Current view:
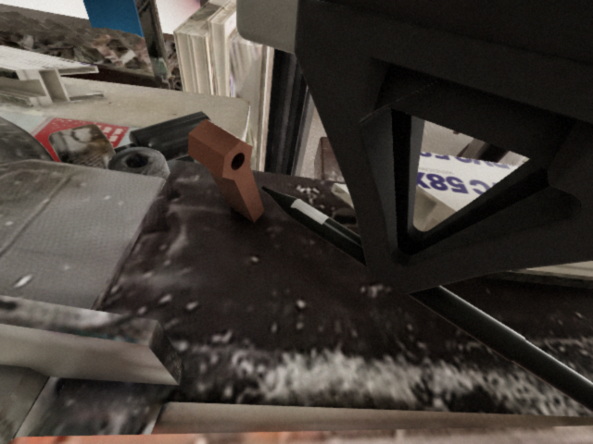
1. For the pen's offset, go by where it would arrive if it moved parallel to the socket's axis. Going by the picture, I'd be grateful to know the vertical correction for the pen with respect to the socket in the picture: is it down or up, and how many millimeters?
Up, 3.7 mm
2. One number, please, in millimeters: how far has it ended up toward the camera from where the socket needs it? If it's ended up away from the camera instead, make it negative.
-8.8 mm
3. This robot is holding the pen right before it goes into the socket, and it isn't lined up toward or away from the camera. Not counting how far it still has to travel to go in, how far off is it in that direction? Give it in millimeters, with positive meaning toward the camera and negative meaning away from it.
-8.8 mm
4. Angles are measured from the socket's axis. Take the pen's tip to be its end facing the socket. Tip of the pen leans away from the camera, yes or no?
Yes
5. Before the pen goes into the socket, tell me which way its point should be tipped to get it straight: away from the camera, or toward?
Toward
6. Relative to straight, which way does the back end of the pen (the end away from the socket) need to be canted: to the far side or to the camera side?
Far side
